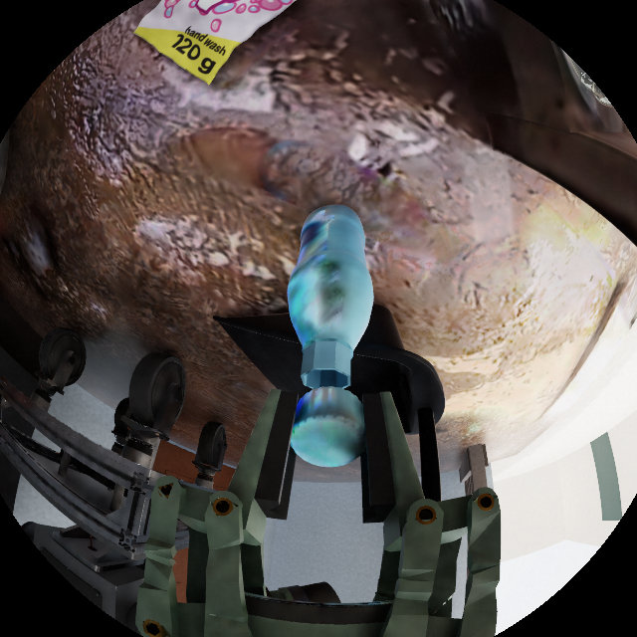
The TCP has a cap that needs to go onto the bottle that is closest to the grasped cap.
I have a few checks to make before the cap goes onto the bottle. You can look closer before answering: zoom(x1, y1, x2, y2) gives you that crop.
zoom(250, 330, 420, 500)
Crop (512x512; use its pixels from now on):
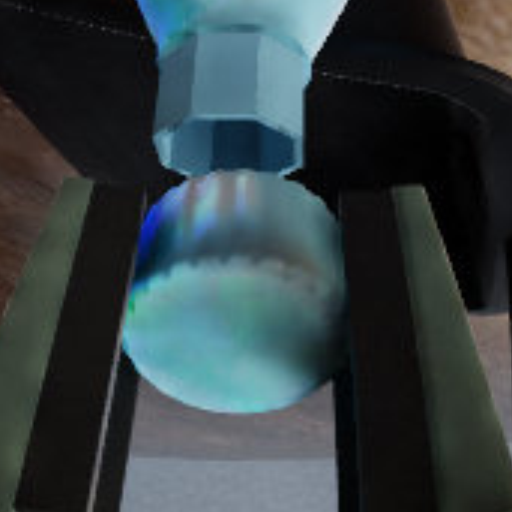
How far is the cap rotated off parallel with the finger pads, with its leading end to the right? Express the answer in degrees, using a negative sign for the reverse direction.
0
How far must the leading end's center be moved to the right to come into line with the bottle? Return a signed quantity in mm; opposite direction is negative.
-2.8
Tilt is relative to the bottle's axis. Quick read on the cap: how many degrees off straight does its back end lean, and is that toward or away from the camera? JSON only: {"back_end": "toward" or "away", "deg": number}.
{"back_end": "toward", "deg": 31}
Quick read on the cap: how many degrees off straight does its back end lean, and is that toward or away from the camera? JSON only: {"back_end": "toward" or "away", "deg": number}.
{"back_end": "toward", "deg": 31}
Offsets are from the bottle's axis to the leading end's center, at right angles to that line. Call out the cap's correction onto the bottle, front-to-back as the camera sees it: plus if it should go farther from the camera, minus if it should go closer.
+3.4 mm
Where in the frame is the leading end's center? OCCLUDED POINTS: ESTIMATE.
x=240, y=254
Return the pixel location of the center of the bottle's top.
x=229, y=152
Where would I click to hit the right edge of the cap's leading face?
x=345, y=258
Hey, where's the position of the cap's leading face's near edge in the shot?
x=247, y=167
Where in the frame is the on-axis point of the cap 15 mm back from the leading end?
x=237, y=321
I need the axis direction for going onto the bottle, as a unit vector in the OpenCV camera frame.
[0.07, -0.73, 0.68]
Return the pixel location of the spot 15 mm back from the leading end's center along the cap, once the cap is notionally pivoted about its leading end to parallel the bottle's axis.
x=234, y=349
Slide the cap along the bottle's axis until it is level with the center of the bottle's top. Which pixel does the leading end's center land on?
x=246, y=143
